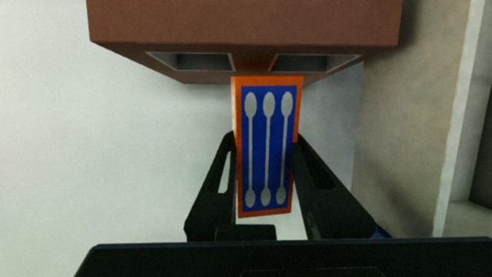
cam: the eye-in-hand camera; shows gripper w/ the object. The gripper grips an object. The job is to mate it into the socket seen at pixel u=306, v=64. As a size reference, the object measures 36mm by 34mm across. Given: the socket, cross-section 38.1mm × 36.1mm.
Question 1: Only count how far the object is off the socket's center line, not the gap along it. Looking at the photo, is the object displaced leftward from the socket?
Yes

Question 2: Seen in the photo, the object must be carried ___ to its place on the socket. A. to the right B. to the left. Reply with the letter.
A

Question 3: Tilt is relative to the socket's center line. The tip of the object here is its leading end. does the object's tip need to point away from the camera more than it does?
yes

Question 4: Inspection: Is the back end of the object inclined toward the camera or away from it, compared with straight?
The back end is inclined 10° away from the camera.
